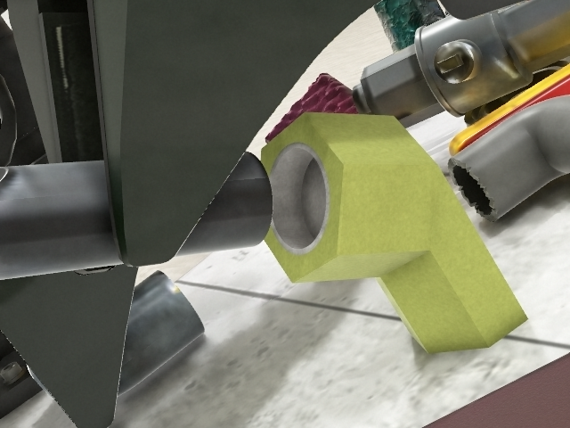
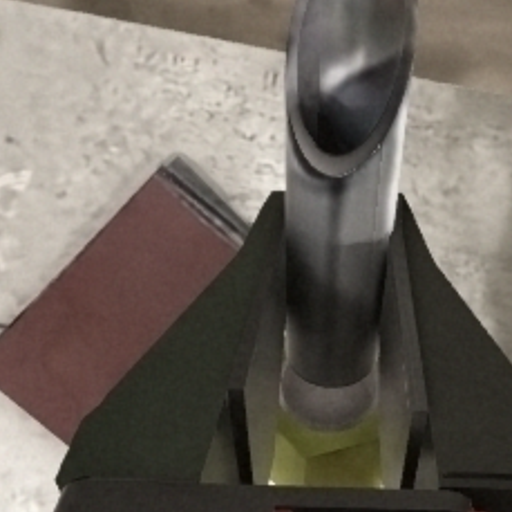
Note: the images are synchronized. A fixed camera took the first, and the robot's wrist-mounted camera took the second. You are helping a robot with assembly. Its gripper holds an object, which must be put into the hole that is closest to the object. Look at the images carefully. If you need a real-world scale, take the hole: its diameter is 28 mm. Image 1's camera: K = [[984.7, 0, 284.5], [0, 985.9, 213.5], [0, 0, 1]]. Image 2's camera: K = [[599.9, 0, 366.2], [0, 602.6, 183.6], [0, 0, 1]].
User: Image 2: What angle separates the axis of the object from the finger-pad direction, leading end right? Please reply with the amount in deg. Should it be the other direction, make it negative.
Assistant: 0

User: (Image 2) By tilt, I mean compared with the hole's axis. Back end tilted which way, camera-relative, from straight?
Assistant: Away from the camera.

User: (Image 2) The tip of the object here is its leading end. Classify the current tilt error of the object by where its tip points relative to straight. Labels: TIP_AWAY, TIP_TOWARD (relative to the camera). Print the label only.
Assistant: TIP_TOWARD

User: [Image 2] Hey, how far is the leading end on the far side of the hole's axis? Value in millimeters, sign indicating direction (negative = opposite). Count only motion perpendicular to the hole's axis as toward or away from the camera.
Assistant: -0.1

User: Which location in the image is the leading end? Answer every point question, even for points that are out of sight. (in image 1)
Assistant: (247, 199)

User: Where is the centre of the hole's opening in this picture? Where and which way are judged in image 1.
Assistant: (296, 198)

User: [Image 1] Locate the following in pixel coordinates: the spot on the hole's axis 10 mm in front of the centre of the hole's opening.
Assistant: (266, 199)

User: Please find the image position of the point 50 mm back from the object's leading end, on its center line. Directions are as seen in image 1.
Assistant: (71, 216)

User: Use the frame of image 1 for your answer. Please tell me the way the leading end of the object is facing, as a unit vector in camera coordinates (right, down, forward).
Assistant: [0.83, -0.09, 0.56]

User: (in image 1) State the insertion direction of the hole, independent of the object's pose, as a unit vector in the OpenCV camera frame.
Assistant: [0.84, -0.02, 0.55]

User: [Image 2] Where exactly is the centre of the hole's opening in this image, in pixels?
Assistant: (329, 383)

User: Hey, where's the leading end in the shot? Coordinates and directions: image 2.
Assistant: (332, 350)

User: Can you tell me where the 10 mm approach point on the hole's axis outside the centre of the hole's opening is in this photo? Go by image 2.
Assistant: (330, 362)

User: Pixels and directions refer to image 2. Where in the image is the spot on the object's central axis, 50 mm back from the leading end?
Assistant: (340, 204)

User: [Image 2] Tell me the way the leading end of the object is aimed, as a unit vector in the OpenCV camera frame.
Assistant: [-0.07, 0.83, 0.55]

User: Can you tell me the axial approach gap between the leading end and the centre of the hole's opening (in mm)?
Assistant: 16.0 mm

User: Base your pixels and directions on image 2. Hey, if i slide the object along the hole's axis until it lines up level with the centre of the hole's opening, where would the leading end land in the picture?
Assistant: (330, 383)

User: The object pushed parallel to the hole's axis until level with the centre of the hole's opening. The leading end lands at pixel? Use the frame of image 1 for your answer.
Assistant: (296, 198)
